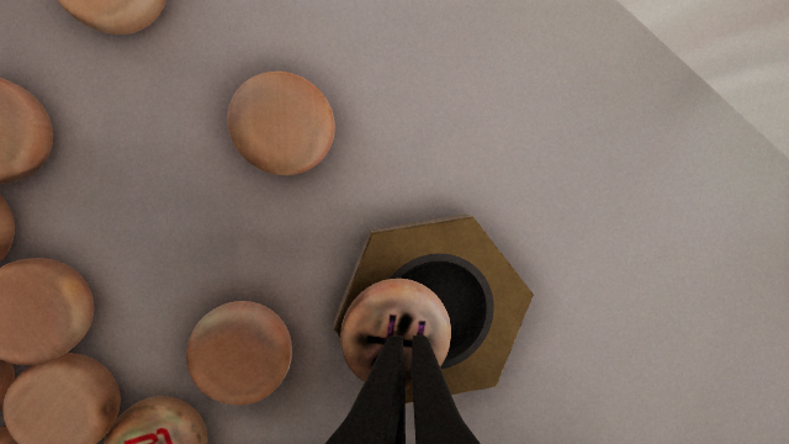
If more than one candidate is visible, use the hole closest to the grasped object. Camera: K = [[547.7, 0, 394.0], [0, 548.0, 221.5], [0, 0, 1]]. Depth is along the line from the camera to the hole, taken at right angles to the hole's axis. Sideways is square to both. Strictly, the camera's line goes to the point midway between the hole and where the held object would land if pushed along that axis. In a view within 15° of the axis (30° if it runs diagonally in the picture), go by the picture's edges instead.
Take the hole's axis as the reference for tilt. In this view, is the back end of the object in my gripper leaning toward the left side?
Yes
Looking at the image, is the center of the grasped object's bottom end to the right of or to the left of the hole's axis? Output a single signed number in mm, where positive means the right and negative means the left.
-11
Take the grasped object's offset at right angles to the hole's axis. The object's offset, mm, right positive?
-11 mm
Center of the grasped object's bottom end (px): [396, 327]
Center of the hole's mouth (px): [435, 312]
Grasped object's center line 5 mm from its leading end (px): [395, 333]
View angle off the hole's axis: 18 deg
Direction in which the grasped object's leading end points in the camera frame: [0.03, -0.14, 0.99]
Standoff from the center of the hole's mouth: 7 mm
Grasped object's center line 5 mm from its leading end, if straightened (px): [398, 332]
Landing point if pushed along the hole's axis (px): [393, 319]
